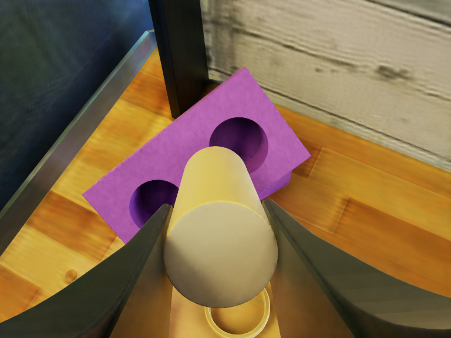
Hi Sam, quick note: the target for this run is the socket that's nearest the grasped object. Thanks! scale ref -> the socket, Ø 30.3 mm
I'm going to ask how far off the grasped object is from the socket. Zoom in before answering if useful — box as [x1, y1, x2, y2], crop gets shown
[90, 50, 310, 270]
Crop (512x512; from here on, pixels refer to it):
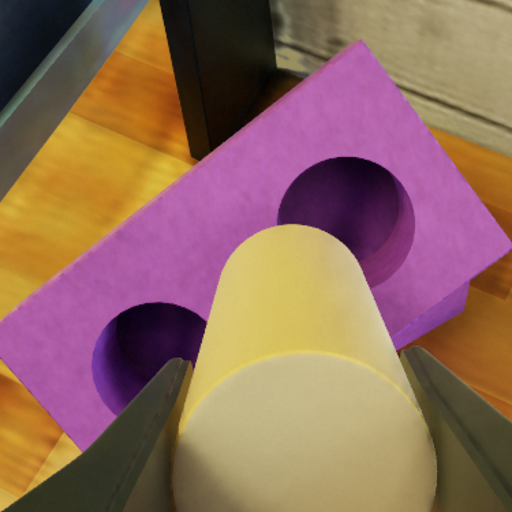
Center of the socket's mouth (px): [346, 226]
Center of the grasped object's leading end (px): [292, 297]
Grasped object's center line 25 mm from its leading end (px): [294, 329]
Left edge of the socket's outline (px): [276, 226]
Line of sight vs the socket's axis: 9°
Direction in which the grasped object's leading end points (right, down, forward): [-0.04, -0.20, 0.98]
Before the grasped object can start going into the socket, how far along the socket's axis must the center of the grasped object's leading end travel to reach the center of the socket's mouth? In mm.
Hard to tell when looking along the axis: probably 17 to 40 mm. A look from the side would help.
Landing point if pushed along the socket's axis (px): [291, 272]
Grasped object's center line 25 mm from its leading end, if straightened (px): [292, 330]
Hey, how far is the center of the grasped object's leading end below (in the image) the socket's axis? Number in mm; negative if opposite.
+10
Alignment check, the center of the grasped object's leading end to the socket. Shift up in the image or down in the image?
Up
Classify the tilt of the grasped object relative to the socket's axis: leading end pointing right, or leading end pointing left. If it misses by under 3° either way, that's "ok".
ok
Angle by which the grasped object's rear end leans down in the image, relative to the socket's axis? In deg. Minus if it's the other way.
0
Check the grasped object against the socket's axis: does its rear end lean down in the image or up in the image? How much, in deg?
0°
